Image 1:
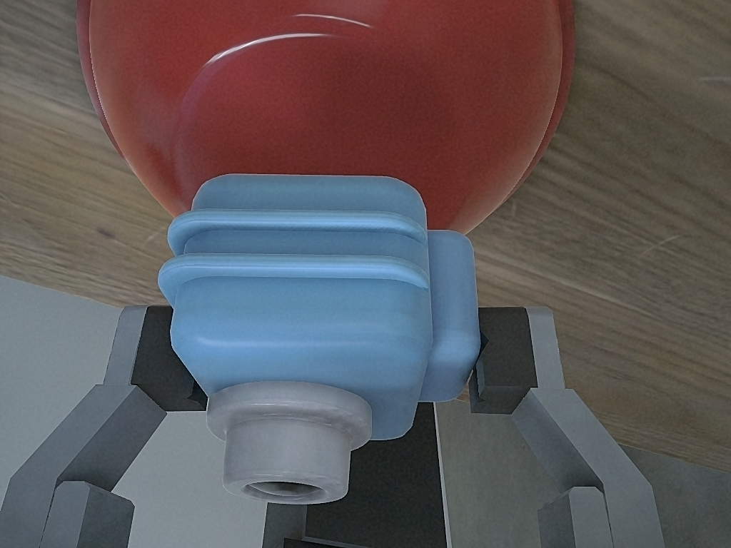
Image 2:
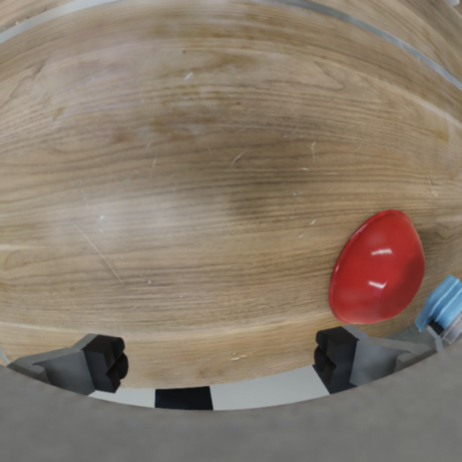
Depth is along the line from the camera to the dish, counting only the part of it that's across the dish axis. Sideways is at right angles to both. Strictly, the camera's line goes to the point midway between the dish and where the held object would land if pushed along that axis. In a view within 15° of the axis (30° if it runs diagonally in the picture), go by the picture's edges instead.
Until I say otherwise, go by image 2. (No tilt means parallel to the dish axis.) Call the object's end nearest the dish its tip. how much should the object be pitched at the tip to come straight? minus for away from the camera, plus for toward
-11°

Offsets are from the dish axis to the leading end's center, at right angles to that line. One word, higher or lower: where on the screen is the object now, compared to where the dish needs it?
higher

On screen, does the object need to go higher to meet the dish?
No

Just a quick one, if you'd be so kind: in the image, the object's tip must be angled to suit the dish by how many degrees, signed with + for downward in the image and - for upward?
+9°

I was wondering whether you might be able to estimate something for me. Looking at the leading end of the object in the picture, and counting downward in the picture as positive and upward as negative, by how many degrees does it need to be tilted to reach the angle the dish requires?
+9°

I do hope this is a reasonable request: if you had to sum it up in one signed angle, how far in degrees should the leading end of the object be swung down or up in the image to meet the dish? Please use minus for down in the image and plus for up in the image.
-9°

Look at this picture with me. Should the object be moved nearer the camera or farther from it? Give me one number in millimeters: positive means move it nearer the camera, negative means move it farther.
-4.8 mm

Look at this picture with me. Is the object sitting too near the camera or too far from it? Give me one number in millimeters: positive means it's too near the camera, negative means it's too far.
+4.8 mm
